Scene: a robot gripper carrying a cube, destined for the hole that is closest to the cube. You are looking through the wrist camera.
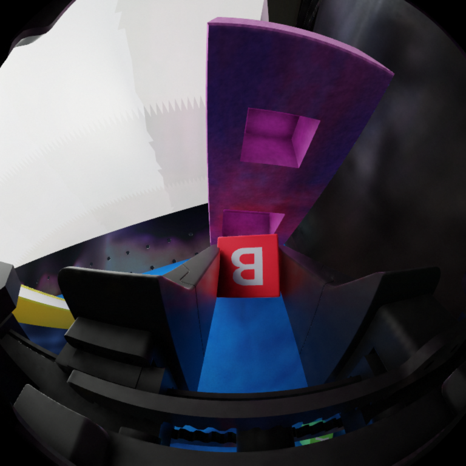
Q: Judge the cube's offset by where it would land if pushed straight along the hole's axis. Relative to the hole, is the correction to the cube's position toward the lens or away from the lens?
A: Toward the lens

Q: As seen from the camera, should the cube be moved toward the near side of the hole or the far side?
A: near

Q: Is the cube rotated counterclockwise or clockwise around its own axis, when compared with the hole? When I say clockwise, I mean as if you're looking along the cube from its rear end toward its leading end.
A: Counterclockwise

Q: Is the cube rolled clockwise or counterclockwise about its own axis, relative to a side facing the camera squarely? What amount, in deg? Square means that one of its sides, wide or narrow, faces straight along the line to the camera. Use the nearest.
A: Counterclockwise, 7°

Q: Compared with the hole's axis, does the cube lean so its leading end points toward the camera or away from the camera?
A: Toward

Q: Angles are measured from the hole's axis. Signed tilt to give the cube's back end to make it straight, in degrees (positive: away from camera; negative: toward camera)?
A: -7°

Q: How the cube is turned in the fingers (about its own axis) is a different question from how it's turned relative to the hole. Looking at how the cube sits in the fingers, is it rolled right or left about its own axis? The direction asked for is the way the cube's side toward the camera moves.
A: Left

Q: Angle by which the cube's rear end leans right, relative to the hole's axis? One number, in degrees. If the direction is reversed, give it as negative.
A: 0

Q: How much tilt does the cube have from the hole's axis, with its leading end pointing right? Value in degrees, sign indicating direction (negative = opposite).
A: 0
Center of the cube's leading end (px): (250, 243)
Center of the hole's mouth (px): (250, 226)
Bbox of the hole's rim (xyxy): [221, 209, 285, 239]
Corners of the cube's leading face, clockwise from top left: (217, 236), (278, 233), (277, 248), (230, 250)
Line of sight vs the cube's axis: 74°
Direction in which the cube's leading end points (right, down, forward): [0.01, -0.95, 0.32]
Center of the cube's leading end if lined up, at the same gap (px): (250, 241)
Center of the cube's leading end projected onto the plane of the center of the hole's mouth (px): (250, 228)
